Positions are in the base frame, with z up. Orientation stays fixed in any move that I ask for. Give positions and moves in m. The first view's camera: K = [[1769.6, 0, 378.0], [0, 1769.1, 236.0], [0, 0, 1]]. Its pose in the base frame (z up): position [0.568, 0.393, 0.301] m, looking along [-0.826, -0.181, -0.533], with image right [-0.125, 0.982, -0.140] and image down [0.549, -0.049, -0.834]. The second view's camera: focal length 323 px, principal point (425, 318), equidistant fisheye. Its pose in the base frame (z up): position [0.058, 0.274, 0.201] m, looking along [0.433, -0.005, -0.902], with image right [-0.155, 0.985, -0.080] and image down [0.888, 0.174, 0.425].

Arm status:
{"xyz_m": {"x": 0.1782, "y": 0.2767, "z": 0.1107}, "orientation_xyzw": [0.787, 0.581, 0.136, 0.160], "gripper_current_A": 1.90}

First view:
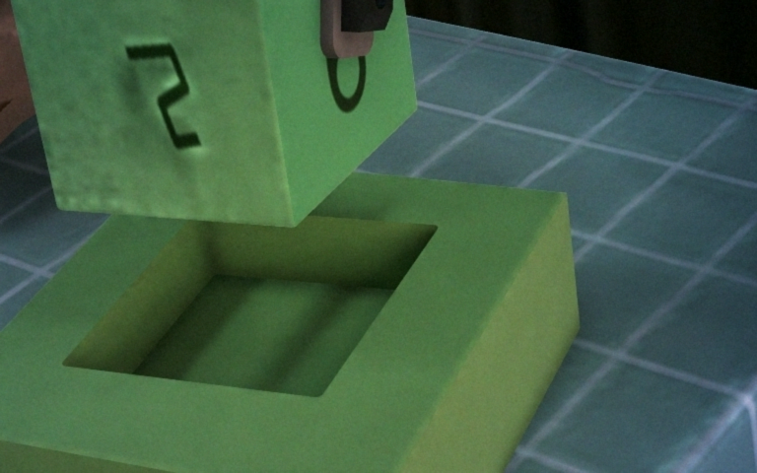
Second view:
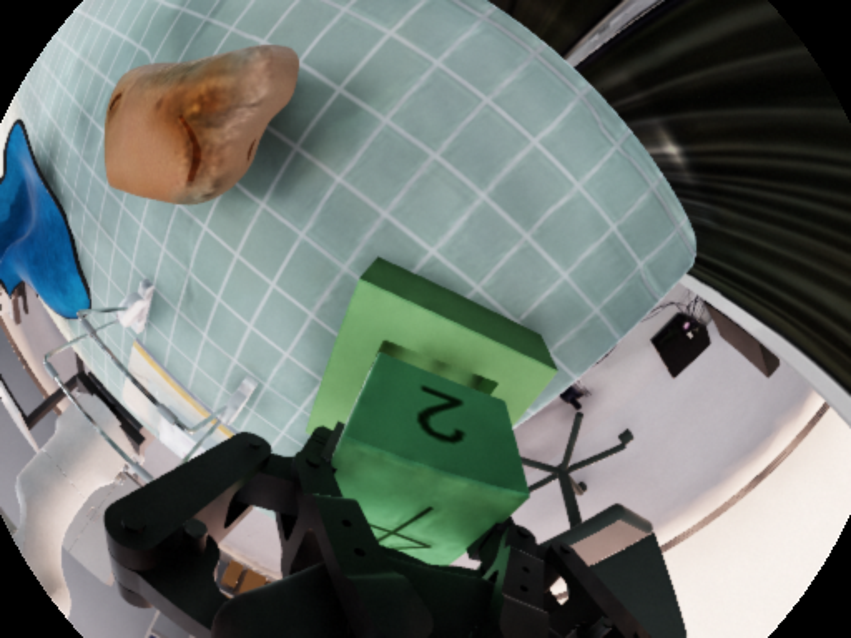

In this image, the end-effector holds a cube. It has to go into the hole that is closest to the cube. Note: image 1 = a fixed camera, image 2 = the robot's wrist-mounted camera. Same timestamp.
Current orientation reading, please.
[0.787, 0.581, 0.136, 0.160]
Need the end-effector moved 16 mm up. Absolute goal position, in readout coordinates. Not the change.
{"x": 0.1782, "y": 0.2767, "z": 0.1267}
